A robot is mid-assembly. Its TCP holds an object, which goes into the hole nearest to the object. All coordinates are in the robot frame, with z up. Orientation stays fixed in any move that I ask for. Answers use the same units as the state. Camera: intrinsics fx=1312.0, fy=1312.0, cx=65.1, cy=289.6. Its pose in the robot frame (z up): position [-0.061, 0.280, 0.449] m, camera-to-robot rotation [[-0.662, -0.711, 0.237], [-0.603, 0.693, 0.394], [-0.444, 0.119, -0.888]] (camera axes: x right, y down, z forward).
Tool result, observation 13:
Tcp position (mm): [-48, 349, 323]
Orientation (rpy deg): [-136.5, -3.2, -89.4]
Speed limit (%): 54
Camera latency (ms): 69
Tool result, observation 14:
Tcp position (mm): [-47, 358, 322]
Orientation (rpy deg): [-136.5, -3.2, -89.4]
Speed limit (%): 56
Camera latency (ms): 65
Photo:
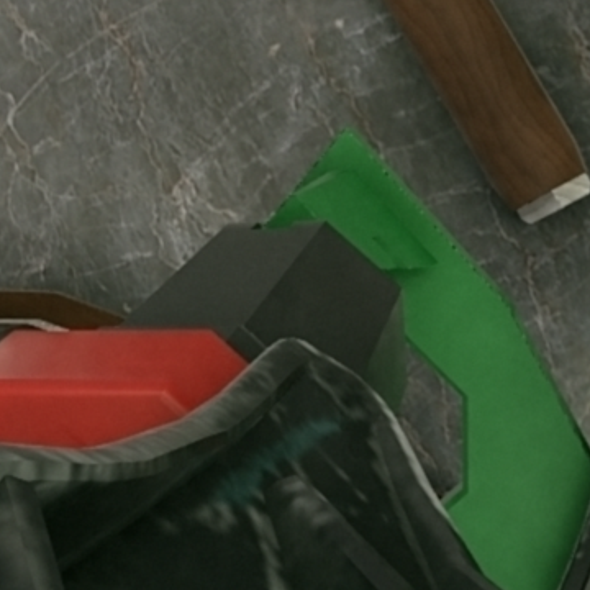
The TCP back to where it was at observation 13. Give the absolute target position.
[-48, 349, 323]
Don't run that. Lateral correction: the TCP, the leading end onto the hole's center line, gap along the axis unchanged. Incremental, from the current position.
[-20, 20, 0]
